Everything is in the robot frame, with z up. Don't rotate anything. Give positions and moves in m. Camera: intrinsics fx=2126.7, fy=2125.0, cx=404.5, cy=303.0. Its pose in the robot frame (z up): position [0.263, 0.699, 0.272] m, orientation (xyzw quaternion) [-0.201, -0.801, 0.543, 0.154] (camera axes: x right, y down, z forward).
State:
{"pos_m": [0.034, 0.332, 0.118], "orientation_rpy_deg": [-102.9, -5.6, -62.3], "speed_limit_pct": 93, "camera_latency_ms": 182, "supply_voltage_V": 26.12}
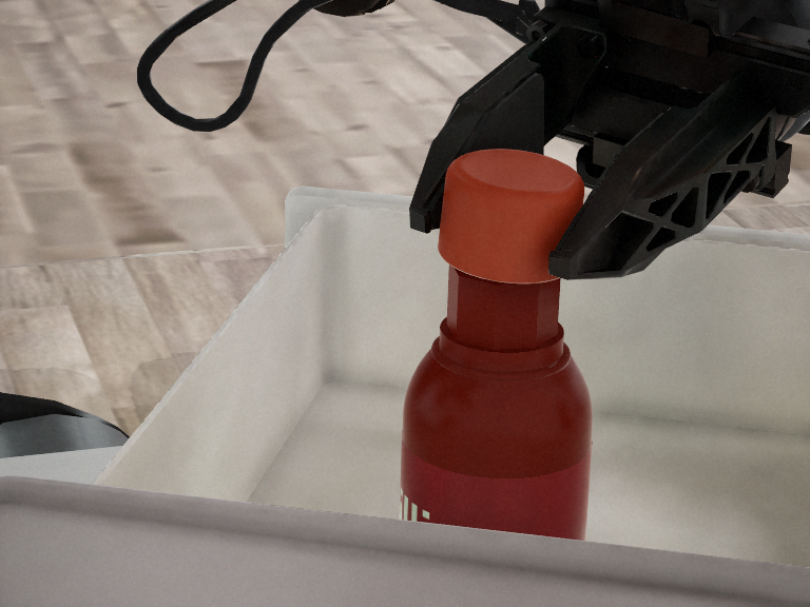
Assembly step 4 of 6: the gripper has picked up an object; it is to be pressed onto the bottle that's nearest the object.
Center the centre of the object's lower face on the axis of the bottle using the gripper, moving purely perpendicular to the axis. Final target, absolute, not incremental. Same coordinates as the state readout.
[0.033, 0.330, 0.118]
